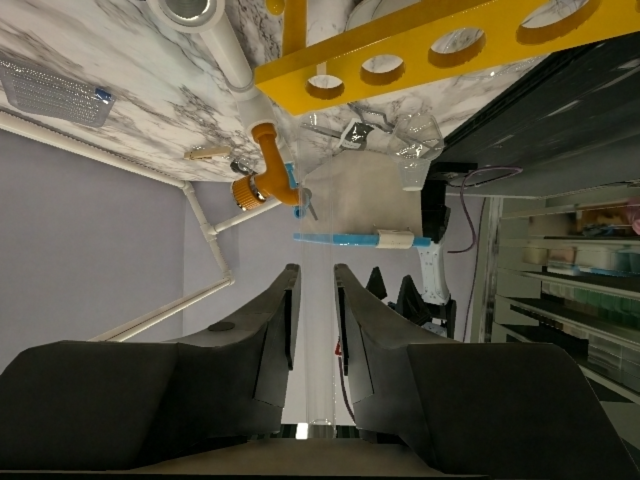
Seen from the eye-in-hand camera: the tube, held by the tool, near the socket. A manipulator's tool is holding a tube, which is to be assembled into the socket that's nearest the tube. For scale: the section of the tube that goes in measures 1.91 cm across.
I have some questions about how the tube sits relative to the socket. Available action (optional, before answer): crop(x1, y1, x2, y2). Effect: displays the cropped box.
crop(200, 40, 430, 270)
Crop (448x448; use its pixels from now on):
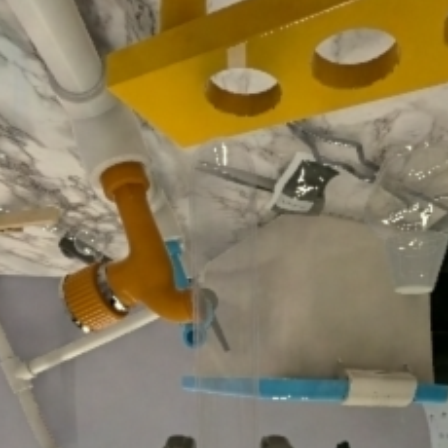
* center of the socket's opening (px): (243, 94)
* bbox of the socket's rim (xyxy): [204, 68, 281, 115]
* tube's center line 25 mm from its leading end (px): (223, 229)
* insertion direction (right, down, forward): [0.04, -1.00, -0.02]
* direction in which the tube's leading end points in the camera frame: [-0.02, -0.99, -0.11]
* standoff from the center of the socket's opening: 13 mm
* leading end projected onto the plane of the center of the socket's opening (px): (223, 94)
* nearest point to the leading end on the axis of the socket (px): (241, 139)
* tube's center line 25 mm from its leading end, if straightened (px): (217, 226)

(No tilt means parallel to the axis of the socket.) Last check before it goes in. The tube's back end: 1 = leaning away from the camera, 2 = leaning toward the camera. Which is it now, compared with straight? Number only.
1

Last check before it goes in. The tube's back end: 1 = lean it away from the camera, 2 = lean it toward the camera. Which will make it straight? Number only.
2

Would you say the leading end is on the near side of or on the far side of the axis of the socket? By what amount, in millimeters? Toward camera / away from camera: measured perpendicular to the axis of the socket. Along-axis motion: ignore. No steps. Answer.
far side, 1 mm

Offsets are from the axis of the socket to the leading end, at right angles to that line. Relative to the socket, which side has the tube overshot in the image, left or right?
Left

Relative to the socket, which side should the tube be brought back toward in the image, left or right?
Right

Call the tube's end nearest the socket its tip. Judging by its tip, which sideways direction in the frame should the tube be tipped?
Right

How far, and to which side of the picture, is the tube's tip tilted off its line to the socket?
4° to the left
